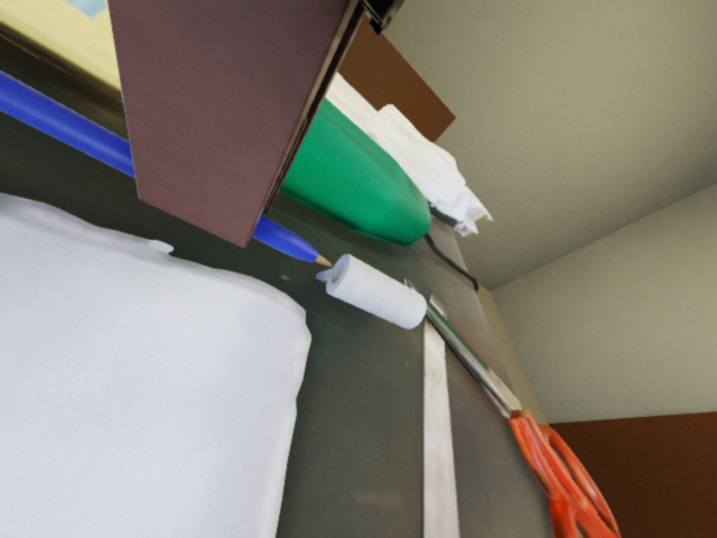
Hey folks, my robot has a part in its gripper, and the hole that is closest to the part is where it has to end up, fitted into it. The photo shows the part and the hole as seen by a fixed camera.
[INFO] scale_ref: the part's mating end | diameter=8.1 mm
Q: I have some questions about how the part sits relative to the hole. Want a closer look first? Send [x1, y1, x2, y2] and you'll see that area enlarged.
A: [260, 210, 380, 330]
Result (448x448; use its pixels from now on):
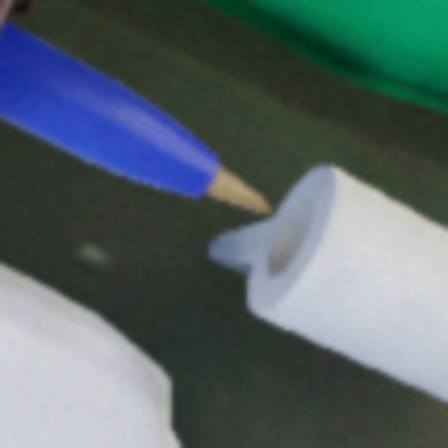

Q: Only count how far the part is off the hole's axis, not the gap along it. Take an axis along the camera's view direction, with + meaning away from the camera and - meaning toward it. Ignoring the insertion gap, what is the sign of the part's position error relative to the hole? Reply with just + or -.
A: +

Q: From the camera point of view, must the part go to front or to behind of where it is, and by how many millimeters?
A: To front, 4.0 mm

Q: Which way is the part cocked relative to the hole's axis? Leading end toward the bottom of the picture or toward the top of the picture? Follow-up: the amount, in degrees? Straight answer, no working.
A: down, 0.6°

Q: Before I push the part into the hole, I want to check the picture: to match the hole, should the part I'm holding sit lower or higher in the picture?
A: lower

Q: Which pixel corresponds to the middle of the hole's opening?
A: (289, 237)

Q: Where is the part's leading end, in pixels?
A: (273, 212)

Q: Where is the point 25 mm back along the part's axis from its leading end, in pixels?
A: (47, 93)

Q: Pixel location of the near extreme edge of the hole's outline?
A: (302, 244)

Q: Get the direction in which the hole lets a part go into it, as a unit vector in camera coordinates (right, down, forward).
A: [0.81, 0.44, 0.40]

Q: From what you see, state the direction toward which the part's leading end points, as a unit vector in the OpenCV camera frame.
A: [0.80, 0.44, 0.39]

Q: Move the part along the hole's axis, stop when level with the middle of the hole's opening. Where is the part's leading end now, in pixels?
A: (286, 218)
